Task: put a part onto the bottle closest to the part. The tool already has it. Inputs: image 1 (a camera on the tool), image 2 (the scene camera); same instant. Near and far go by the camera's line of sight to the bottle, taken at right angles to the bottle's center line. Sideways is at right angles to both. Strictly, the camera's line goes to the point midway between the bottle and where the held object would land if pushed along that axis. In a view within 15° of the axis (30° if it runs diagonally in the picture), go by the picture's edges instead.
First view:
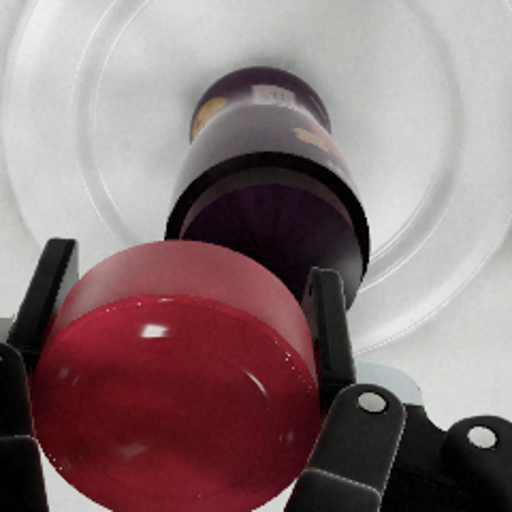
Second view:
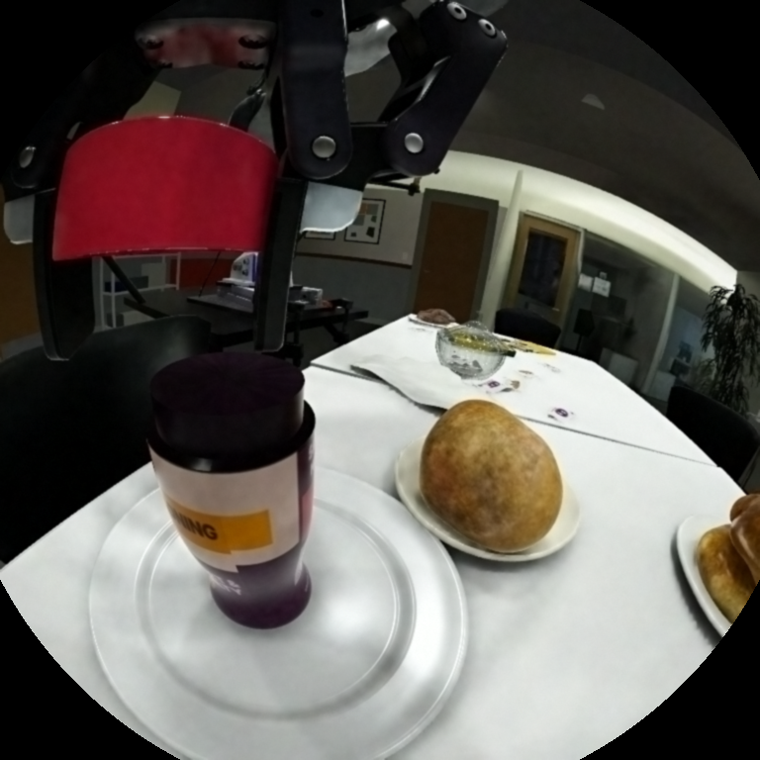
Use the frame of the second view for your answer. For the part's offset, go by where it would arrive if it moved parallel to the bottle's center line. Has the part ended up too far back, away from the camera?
No
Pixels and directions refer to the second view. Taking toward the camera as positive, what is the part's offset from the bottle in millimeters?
1.9 mm
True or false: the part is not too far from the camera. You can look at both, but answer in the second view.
True
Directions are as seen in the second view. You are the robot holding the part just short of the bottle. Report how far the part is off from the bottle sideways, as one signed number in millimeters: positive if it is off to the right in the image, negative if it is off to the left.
-17.4 mm
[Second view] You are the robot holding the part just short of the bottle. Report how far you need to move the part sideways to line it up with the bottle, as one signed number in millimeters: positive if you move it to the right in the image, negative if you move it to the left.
+17.4 mm
